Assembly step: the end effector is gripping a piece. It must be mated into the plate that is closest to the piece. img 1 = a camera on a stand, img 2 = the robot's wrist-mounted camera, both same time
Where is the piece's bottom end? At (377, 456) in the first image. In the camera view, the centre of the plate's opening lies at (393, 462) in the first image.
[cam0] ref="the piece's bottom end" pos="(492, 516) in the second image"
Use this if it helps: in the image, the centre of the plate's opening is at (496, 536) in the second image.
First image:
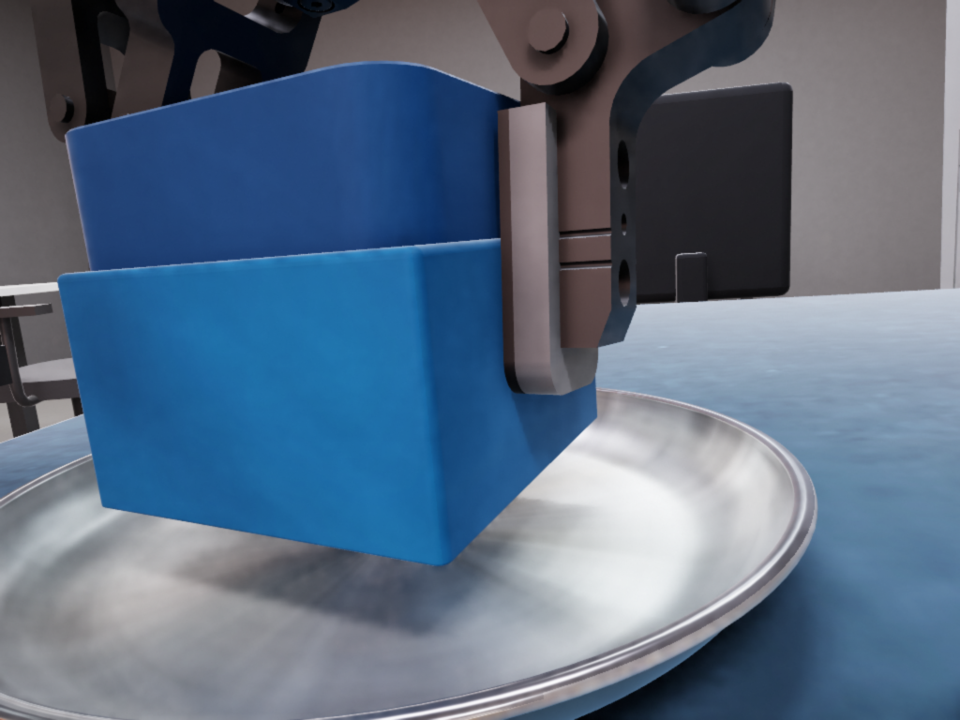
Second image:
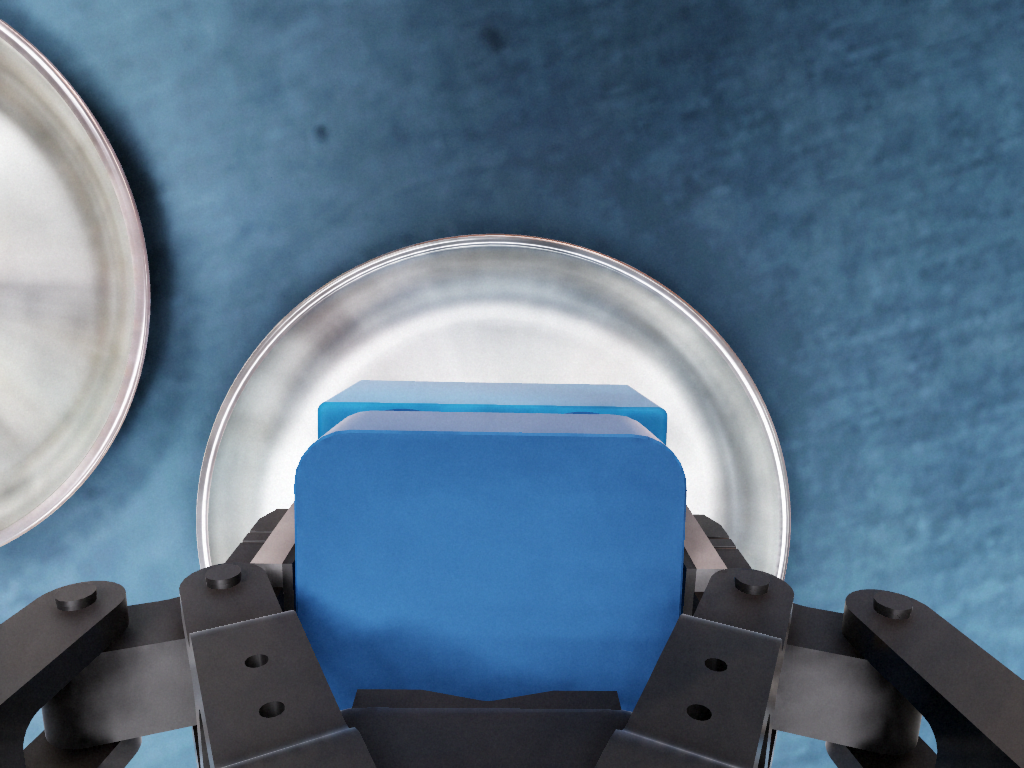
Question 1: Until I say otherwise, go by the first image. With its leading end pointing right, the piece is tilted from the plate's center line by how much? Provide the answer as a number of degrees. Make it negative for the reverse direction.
0.7
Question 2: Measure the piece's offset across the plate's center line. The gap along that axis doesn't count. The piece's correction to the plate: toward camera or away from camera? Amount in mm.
Away from camera, 5.3 mm.
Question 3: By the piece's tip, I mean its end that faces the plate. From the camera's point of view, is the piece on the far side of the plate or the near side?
The near side
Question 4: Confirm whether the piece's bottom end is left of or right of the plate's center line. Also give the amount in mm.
2.6 mm left
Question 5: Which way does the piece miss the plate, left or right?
left
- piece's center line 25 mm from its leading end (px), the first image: (361, 316)
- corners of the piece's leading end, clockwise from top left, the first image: (97, 507), (345, 403), (599, 416), (446, 569)
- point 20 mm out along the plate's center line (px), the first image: (383, 357)
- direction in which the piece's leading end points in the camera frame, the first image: [0.08, 0.98, 0.18]
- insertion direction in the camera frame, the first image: [0.07, 0.98, 0.18]
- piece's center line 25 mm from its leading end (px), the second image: (491, 554)
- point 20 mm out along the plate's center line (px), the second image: (495, 568)
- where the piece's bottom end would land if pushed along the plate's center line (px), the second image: (492, 512)
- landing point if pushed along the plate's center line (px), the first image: (379, 474)
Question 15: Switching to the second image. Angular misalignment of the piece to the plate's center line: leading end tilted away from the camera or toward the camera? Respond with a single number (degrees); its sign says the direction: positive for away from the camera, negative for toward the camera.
0.7
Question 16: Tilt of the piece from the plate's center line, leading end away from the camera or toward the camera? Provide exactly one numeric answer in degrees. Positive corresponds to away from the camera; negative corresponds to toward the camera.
0.7
